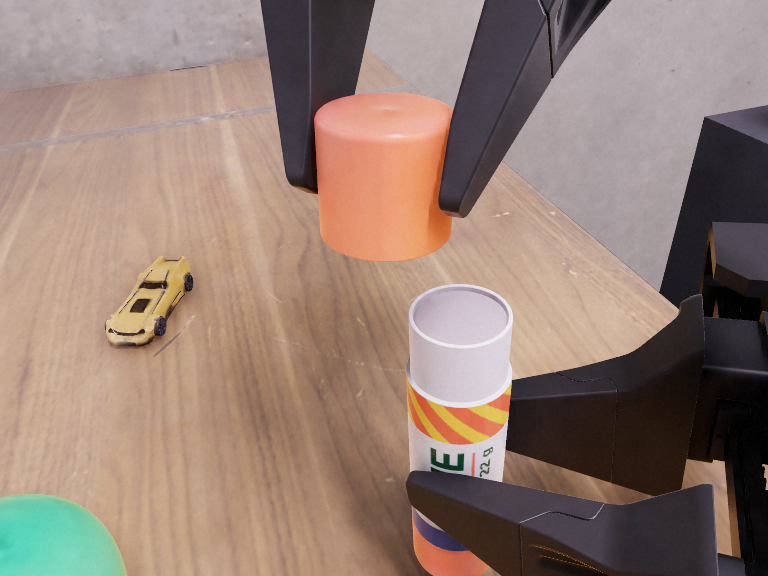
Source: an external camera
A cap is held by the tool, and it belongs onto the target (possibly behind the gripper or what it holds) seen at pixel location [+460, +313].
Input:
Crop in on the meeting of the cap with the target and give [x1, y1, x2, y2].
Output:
[290, 40, 660, 410]
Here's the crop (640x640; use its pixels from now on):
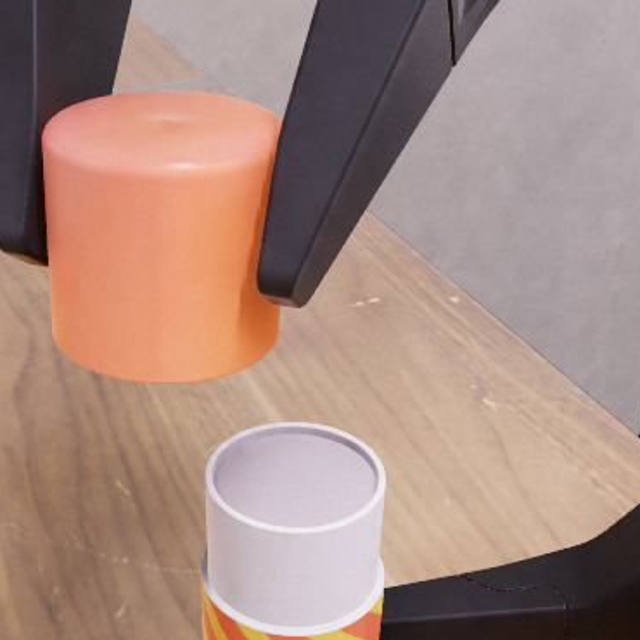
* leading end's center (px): (165,326)
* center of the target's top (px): (294,472)
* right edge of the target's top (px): (386,471)
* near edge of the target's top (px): (300,531)
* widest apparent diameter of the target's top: 182 px
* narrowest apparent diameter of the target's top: 110 px
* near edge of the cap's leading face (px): (160,384)
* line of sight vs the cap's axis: 62 degrees
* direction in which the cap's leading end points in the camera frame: [0.00, 0.84, 0.55]
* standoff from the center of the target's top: 25.5 mm
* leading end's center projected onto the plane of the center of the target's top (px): (175,491)

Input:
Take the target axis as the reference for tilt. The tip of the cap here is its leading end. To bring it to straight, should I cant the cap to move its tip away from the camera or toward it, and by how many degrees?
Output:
Tip away from the camera, 2°

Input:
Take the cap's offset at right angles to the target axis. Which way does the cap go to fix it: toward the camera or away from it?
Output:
Away from the camera, 3.7 mm.

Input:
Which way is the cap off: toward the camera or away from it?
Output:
Toward the camera, 3.7 mm.

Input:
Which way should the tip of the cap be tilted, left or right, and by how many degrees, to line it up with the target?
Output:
Right, 3 degrees
